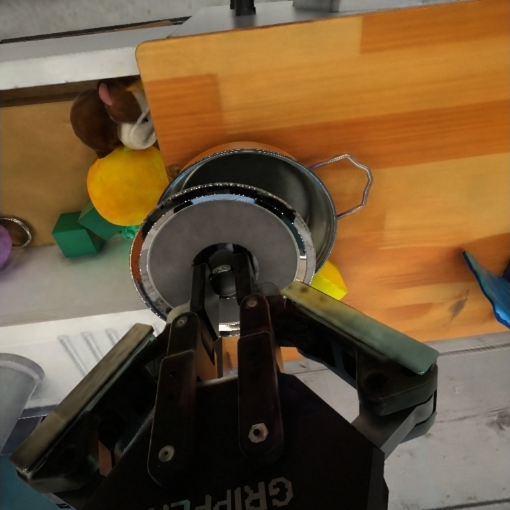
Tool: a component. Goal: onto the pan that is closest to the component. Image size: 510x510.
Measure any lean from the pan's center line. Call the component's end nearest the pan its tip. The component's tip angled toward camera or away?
away
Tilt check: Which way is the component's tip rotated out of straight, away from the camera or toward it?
The tip is rotated 3.9° away from the camera.
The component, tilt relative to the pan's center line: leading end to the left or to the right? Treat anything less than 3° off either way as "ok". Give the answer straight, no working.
ok
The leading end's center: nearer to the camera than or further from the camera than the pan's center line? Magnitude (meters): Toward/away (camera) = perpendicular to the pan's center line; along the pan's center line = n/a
further, 0.0128 m
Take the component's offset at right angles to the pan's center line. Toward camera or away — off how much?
12.8 mm away from the camera.
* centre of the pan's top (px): (246, 239)
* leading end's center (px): (225, 268)
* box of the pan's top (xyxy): [152, 149, 338, 305]
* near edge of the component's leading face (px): (217, 181)
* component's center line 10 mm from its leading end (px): (225, 279)
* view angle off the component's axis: 34.7°
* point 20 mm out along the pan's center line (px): (249, 261)
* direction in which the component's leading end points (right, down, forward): [-0.09, -0.54, 0.84]
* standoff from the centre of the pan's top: 0.0079 m
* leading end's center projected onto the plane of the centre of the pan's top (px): (224, 259)
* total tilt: 3.9°
